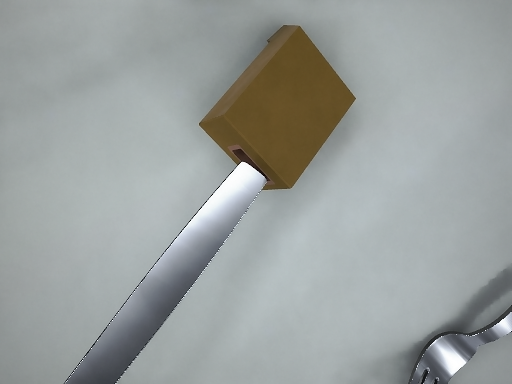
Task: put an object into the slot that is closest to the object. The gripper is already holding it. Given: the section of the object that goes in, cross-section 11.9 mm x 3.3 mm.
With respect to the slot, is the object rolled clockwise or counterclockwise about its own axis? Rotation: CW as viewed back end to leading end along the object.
counterclockwise
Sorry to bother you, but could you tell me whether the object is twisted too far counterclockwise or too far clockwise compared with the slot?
Counterclockwise
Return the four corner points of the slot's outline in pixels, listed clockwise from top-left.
(231, 150), (240, 148), (271, 180), (260, 181)
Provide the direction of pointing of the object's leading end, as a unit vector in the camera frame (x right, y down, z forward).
[0.56, -0.74, 0.37]
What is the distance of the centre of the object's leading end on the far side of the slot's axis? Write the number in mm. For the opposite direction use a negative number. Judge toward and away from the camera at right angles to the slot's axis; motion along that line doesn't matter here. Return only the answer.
-10.2
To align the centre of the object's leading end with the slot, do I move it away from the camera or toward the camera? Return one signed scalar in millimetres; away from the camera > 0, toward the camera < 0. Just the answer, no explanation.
10.2
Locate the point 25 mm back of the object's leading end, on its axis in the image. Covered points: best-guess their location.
(205, 235)
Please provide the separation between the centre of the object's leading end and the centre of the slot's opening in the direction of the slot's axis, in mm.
5.2
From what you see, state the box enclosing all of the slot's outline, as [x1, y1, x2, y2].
[231, 148, 271, 181]
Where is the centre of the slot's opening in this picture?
(251, 165)
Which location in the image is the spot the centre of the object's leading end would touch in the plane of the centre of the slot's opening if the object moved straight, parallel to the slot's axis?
(263, 158)
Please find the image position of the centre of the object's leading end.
(254, 171)
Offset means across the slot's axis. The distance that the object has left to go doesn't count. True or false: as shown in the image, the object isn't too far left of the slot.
True
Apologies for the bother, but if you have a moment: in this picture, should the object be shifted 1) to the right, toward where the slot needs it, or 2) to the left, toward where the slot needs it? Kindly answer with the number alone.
2
